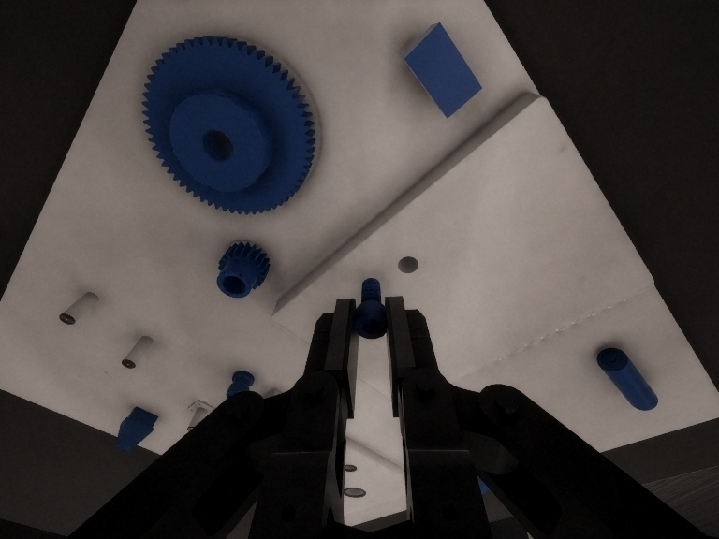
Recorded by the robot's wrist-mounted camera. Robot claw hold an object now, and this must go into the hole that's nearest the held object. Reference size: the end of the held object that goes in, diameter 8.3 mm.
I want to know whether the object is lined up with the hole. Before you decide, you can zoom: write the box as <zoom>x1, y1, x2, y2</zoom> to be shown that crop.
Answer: <zoom>300, 220, 430, 350</zoom>
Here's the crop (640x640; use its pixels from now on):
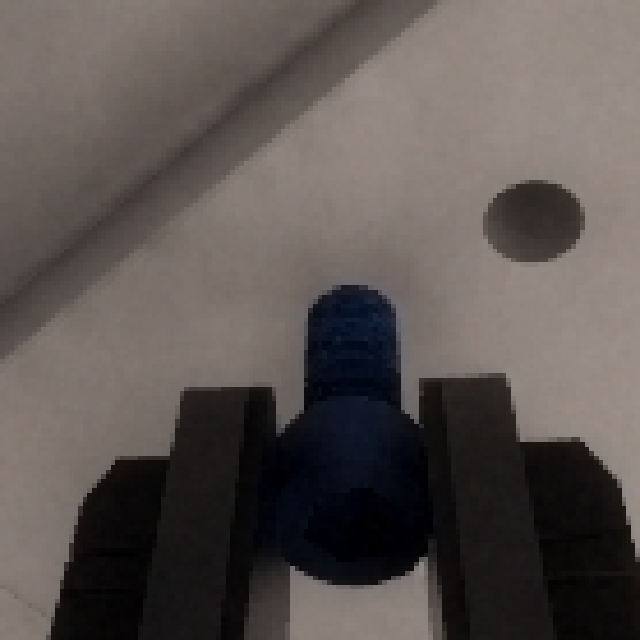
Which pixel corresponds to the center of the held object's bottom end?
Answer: [351, 320]
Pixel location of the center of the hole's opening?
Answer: [533, 223]
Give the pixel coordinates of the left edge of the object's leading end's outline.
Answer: [306, 322]
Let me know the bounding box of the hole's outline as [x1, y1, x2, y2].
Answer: [484, 182, 582, 263]
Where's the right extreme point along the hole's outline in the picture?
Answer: [583, 221]
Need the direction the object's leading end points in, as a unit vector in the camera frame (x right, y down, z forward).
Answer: [0.04, -0.51, 0.86]
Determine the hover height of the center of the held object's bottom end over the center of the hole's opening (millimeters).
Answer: 6
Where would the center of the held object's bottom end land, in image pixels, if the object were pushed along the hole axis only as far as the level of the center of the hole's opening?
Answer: [353, 279]
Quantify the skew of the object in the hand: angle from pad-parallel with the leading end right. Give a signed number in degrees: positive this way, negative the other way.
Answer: 1
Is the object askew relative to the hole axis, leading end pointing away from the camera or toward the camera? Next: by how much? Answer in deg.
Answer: 4° away
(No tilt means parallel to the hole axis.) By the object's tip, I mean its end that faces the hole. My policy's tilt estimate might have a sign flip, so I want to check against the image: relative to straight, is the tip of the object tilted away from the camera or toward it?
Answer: The tip is tilted away from the camera.
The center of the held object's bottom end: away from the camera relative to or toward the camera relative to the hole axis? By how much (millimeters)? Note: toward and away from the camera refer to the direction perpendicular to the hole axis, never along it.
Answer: 6 mm away
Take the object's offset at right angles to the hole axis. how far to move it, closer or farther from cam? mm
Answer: closer, 6 mm
